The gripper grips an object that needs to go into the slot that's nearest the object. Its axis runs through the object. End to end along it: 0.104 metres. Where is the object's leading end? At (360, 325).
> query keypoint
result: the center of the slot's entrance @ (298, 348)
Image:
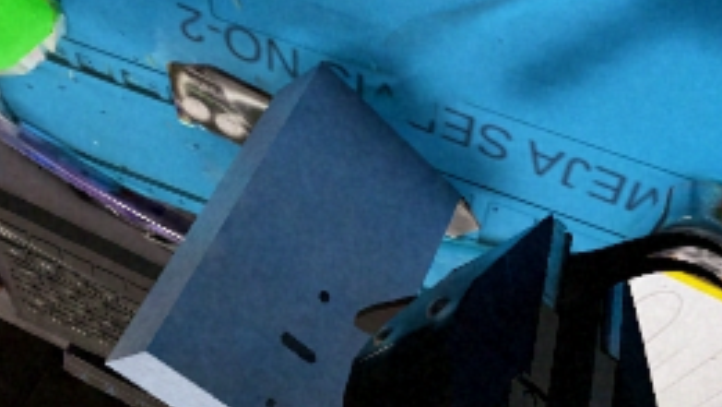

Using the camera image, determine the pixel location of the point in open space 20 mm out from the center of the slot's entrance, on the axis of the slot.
(339, 339)

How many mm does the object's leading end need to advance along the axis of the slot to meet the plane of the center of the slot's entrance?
26.8 mm

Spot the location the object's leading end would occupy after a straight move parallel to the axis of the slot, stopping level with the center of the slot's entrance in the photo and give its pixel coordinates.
(305, 338)

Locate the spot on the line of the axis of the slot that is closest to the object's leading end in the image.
(354, 336)

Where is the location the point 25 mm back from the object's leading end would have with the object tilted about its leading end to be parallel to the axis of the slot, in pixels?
(423, 311)

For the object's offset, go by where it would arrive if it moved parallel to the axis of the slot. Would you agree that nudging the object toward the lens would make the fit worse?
No

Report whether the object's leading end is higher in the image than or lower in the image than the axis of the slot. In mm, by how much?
2.3 mm higher

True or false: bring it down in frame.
True

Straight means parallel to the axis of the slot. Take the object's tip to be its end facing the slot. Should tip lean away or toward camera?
toward

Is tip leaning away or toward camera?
away

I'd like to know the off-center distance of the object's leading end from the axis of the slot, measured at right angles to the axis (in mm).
3.7
